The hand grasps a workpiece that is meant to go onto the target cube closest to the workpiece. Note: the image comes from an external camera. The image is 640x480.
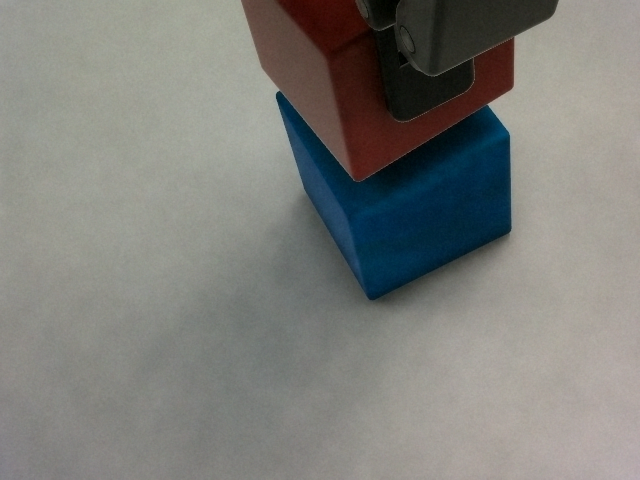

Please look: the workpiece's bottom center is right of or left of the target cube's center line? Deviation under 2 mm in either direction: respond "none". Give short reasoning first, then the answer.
Bottom at (384, 78), target cube at (387, 111)
Gap along the axis ≈ 13.5 mm
Pushed straight on, it lands at (389, 110)
Its miss has a component of 2.1 px right
Scale that way ≈ 3.61 px/mm
Offset = 2.1 / 3.61 = 0.6 mm
Final answer: none
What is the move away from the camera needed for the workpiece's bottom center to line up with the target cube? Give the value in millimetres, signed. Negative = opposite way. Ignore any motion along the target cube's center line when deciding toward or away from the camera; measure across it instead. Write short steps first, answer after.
Bottom at (384, 78), target cube at (387, 111)
Gap along the axis ≈ 13.5 mm
Pushed straight on, it lands at (389, 110)
Its miss has a component of 0.5 px away from the camera
Scale that way ≈ 2.79 px/mm
Offset = 0.5 / 2.79 = 0.2 mm
Final answer: -0.2
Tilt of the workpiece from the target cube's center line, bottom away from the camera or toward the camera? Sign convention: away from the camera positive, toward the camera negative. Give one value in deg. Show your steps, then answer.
If it were straight, the workpiece would be seen about 41° from end-on
It's seen about 40° from end-on
Its tail end leans 41 - 40 = 1° toward the camera, so its bottom points away from the camera
Final answer: 1
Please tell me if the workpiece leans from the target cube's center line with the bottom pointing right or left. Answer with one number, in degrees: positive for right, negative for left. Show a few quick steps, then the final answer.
Bottom at (384, 78)
10 mm back along its center line: (380, 53)
If it were straight, that would be at (379, 53)
The difference has a component of 0.4 px right
At about 3.88 px/mm, that's 0.4 / 3.88 = 0.1 mm
Its tail end leans asin(0.1 / 10) = 1° that way, so its bottom points left
Final answer: -1
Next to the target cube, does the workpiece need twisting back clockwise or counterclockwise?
clockwise
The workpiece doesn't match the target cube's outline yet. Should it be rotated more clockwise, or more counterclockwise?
It should be rotated more clockwise.
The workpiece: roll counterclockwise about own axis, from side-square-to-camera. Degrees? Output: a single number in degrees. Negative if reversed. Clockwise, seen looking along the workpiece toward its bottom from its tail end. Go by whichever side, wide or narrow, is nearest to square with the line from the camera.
27
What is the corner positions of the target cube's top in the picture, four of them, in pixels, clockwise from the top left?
(272, 91), (424, 19), (512, 133), (346, 214)
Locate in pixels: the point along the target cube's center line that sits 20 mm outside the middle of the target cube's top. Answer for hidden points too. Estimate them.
(379, 63)
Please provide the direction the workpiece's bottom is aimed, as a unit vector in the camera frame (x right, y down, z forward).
[0.15, 0.51, 0.84]
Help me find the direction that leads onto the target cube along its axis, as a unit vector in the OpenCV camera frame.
[0.17, 0.53, 0.83]
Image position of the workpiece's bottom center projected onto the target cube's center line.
(382, 79)
